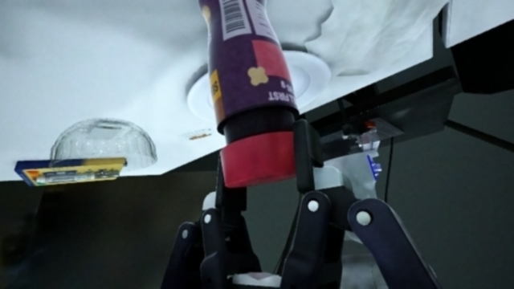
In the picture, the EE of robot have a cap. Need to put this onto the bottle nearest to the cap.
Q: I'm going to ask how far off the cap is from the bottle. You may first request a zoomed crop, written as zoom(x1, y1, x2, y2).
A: zoom(200, 90, 330, 220)
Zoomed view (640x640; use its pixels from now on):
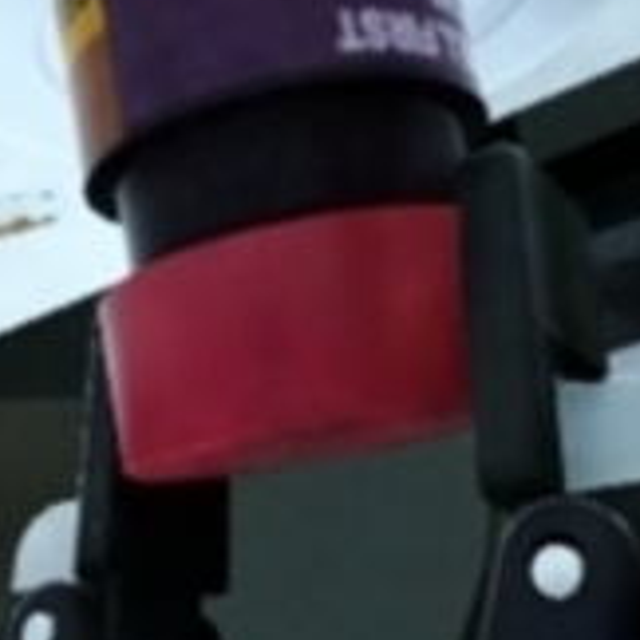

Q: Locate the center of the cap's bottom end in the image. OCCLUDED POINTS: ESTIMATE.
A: (307, 275)

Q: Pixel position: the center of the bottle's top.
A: (306, 255)

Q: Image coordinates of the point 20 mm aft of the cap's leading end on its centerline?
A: (339, 442)

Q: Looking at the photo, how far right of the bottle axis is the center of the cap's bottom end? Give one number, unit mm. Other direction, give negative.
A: -0.4

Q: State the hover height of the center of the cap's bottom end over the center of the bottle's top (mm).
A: 2.4 mm

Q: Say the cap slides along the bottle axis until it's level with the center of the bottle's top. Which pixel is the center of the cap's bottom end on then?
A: (303, 257)

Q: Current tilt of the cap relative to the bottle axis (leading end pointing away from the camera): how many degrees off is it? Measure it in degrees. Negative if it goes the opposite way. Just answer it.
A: 0

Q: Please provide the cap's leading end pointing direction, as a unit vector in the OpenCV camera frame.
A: [-0.18, -0.95, 0.24]
